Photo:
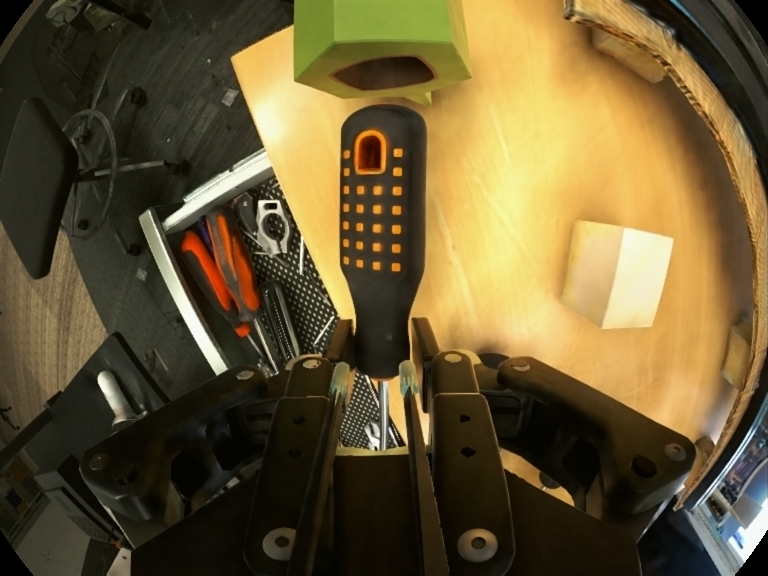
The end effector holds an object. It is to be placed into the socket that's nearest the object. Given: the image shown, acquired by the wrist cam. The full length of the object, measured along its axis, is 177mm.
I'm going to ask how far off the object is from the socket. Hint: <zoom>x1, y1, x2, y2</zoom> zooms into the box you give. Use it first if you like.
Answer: <zoom>160, 0, 600, 440</zoom>
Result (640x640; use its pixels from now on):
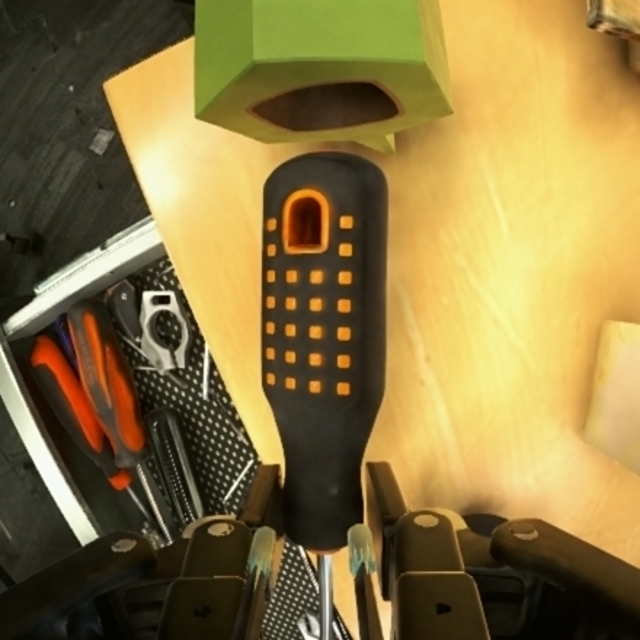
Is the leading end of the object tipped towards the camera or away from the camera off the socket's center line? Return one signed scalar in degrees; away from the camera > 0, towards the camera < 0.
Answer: 1
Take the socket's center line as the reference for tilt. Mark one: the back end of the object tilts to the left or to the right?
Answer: left
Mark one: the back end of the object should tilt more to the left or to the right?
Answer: right
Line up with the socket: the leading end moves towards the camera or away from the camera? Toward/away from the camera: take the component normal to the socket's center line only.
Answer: Towards
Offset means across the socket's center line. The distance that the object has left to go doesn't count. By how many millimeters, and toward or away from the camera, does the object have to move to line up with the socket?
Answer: 2.7 mm toward the camera.
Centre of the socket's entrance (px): [327, 109]
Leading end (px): [328, 152]
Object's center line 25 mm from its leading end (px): [328, 247]
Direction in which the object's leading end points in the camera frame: [0.01, -0.96, -0.28]
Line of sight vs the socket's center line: 69°
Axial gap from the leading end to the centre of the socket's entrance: 11.2 mm
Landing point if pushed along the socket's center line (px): [326, 113]
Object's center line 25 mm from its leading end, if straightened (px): [334, 247]
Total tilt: 4°
